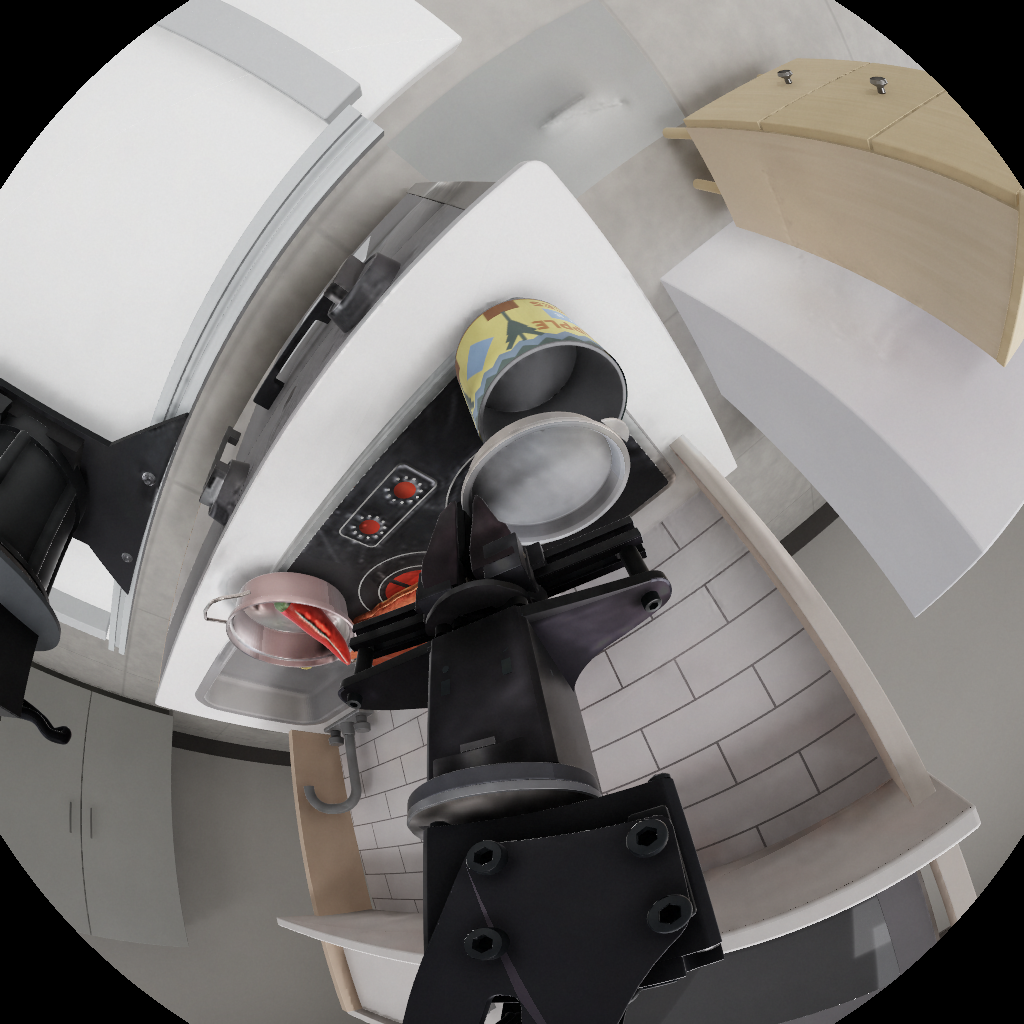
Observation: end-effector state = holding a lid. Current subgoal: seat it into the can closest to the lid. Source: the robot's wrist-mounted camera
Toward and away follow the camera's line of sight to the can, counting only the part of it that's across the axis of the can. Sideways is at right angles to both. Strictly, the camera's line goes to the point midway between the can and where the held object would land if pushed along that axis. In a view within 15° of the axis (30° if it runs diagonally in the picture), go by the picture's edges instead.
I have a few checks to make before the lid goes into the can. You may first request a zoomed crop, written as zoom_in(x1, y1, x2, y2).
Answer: zoom_in(420, 250, 740, 570)
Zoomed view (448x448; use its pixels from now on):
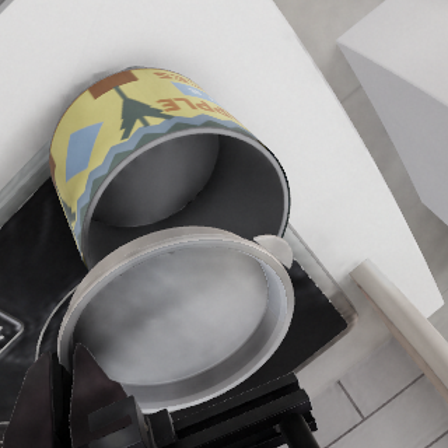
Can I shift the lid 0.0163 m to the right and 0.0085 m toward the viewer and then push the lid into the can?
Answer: No. Swing the lid's back end 3° to the right, pivoting on its leading end. Then make that move, and push it straight in.
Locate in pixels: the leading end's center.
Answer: (171,312)
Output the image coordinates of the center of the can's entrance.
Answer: (191,229)
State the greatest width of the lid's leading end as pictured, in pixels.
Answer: 212
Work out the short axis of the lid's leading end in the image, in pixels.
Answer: 145
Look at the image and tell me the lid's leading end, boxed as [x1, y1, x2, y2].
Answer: [65, 225, 269, 381]
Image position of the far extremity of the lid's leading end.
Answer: (205,366)
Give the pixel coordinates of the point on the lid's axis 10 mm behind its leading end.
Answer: (181,339)
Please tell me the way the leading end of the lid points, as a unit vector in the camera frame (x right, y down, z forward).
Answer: [-0.23, -0.74, 0.63]
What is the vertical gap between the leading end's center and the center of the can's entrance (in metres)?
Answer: 0.0162
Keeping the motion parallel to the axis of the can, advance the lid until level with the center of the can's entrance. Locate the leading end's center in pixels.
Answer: (153,277)
